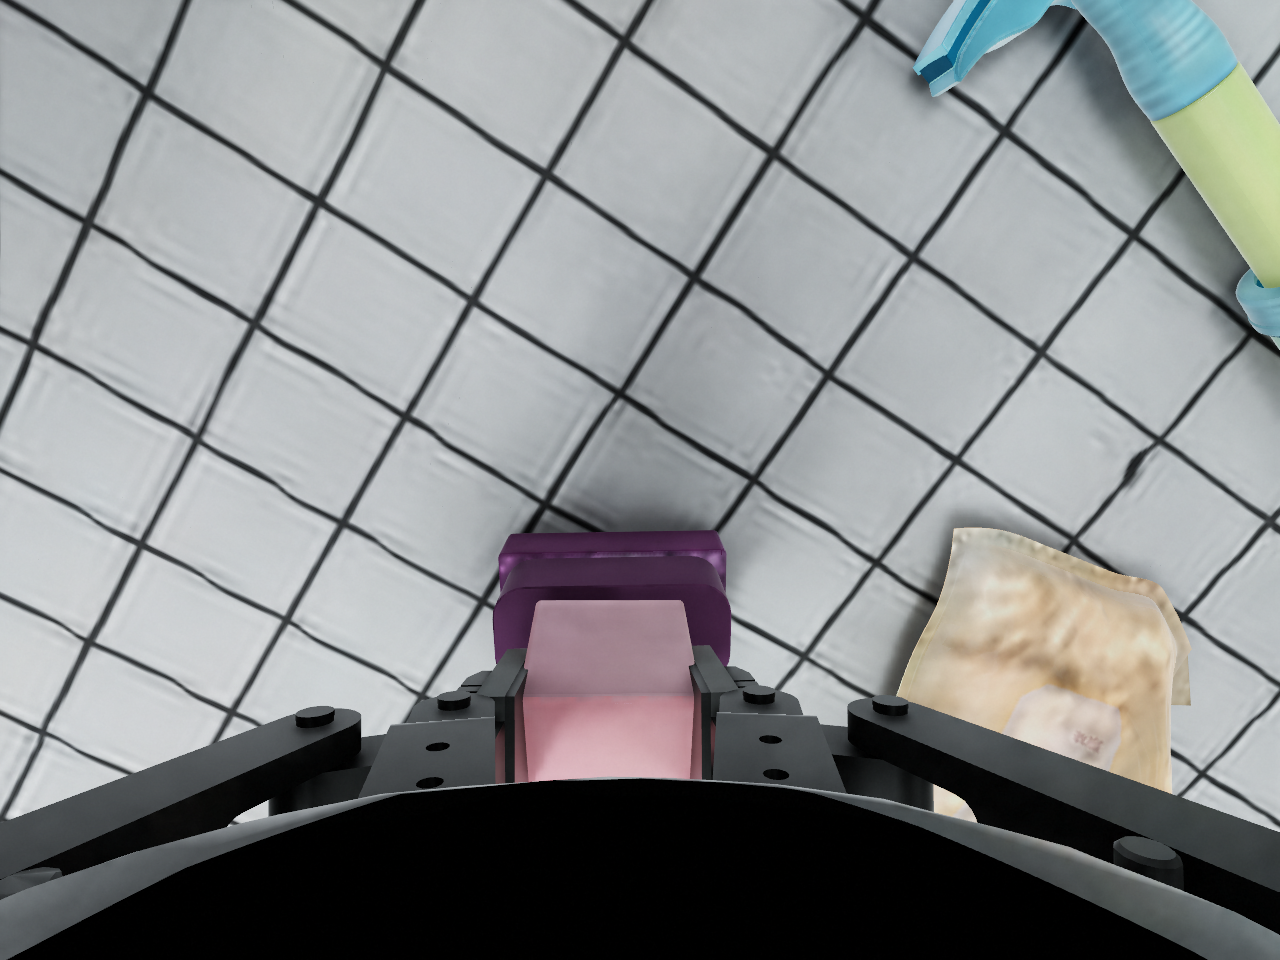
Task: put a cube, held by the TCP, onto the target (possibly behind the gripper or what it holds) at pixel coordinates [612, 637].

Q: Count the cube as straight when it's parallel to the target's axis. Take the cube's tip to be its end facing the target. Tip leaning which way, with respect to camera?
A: Toward the camera.
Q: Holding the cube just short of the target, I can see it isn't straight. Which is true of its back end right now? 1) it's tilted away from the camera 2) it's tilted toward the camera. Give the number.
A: 1
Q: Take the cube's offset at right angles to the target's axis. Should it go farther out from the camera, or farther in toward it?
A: Farther out from the camera, 1.6 mm.
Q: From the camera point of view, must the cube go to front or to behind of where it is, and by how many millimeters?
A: To behind, 1.6 mm
